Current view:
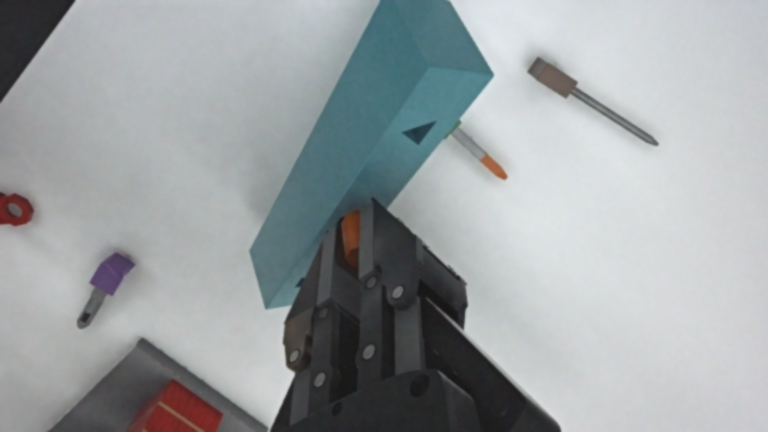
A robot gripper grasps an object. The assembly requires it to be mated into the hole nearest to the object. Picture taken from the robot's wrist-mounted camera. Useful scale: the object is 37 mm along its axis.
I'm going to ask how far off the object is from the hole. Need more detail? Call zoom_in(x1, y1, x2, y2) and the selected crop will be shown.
zoom_in(320, 160, 420, 260)
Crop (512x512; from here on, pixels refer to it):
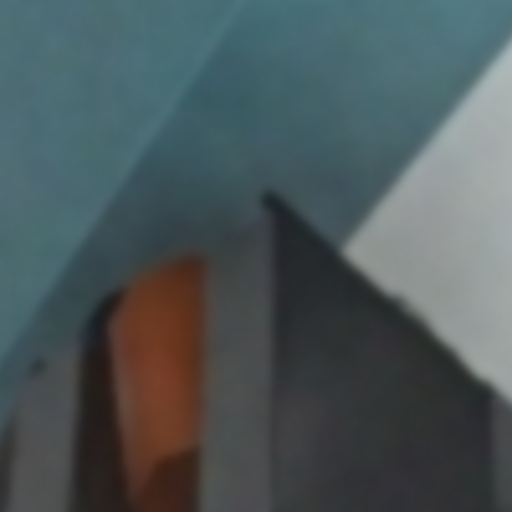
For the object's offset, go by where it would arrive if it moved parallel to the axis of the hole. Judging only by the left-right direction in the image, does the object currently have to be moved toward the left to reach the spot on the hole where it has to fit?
Yes
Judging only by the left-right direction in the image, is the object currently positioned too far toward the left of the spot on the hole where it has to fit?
No
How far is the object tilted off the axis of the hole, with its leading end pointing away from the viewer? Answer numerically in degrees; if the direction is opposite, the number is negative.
+19
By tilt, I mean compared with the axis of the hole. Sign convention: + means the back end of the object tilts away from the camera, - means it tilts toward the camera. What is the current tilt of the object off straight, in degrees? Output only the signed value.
-19
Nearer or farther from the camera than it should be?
nearer
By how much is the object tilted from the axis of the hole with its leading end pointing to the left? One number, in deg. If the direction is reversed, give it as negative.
-9
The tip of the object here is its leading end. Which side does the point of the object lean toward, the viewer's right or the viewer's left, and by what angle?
The viewer's right, 9°
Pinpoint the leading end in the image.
(195, 312)
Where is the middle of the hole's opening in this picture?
(170, 310)
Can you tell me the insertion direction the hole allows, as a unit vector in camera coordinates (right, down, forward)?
[-0.35, -0.84, 0.42]
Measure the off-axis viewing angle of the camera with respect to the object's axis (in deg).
46°
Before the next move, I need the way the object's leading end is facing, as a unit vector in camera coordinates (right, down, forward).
[-0.14, -0.71, 0.69]
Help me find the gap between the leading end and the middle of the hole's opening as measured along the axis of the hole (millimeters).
4.0 mm
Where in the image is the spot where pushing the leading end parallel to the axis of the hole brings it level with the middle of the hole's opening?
(178, 267)
